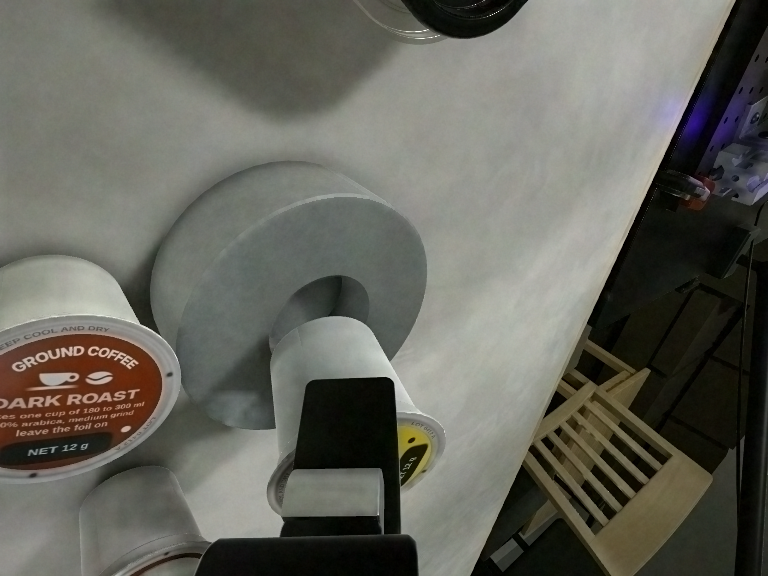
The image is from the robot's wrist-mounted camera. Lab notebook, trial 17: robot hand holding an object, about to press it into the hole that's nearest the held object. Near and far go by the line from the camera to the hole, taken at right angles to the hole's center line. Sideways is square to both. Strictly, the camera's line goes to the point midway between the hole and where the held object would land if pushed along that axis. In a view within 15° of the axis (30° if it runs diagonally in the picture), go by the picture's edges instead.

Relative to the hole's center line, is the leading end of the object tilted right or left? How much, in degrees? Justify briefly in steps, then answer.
Leading end at [324, 355]
10 mm back along its center line: [331, 376]
If it were straight, that would be at [338, 372]
The difference has a component of 8.3 px left
At about 3.09 px/mm, that's 8.3 / 3.09 = 2.7 mm
Its back end leans asin(2.7 / 10) = 16° that way, so its leading end points right
So: right, 16°

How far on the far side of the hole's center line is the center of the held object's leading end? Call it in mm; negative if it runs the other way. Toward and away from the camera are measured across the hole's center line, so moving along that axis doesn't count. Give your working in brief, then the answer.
Leading end at [324, 355], hole at [322, 324]
Gap along the axis ≈ 10.0 mm
Pushed straight in, it lands at [310, 338]
Its miss has a component of 3.0 px farther from the camera
Scale that way ≈ 1.88 px/mm
Offset = 3.0 / 1.88 = 1.6 mm
So: +1.6

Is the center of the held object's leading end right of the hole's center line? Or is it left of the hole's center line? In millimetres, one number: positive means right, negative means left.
-6.4

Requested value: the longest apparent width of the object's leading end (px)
109 px

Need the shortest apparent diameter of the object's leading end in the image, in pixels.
71 px

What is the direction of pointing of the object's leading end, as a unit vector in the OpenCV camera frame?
[-0.33, -0.61, 0.72]

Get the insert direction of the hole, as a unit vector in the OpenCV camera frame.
[-0.57, -0.49, 0.65]
